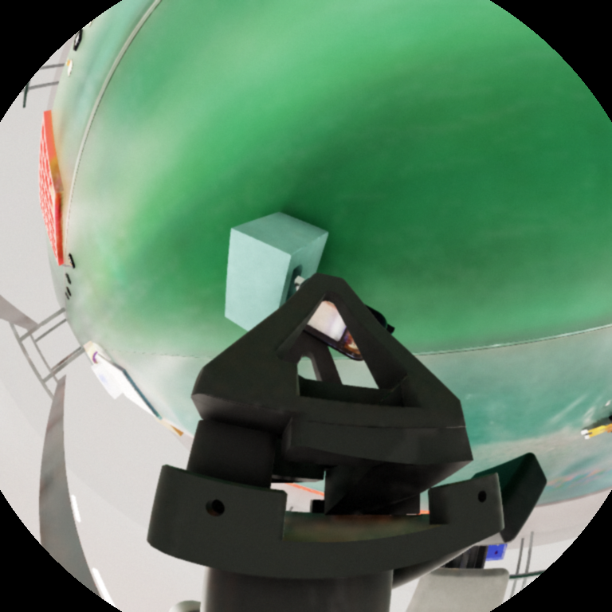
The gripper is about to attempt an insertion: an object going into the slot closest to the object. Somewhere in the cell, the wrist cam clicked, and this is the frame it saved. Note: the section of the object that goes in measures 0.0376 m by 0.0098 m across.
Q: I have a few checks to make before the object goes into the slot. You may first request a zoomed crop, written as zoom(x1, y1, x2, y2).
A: zoom(270, 230, 390, 350)
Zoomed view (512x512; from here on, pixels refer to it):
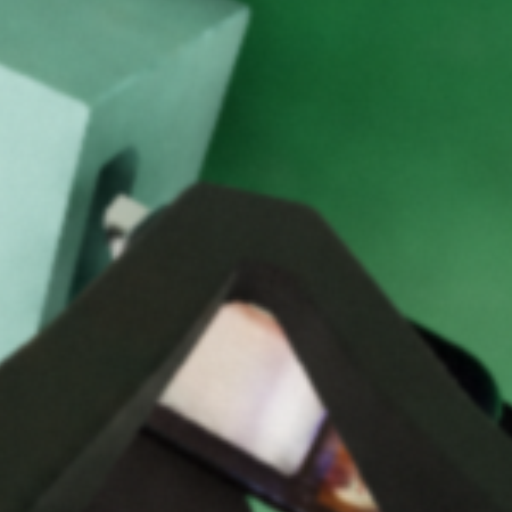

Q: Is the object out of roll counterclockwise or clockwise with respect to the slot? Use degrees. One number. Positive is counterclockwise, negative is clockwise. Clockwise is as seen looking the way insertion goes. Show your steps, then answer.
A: Across its leading end, its midline runs from (86, 297) to (109, 270)
Matched to the slot, that would run from (86, 293) to (108, 274)
So it's rolled about 15° counterclockwise
Final answer: 15

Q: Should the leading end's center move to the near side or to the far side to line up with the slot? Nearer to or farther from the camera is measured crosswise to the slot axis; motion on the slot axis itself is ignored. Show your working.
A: Leading end at (97, 284), slot at (90, 280)
Gap along the axis ≈ 2.6 mm
Pushed straight in, it lands at (79, 274)
Its miss has a component of 12.0 px to the near side
Scale that way ≈ 2.4 px/mm
Offset = 12.0 / 2.4 = 5.0 mm
Final answer: far side

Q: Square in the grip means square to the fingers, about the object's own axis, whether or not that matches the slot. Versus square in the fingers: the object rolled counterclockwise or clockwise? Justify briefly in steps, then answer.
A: Across its leading end, its midline runs from (86, 297) to (109, 270)
Square in the fingers, that would run from (86, 295) to (108, 273)
So it's rolled about 9° counterclockwise
Final answer: counterclockwise
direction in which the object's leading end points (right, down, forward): [-0.85, -0.47, 0.23]
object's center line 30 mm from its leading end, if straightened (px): (317, 401)
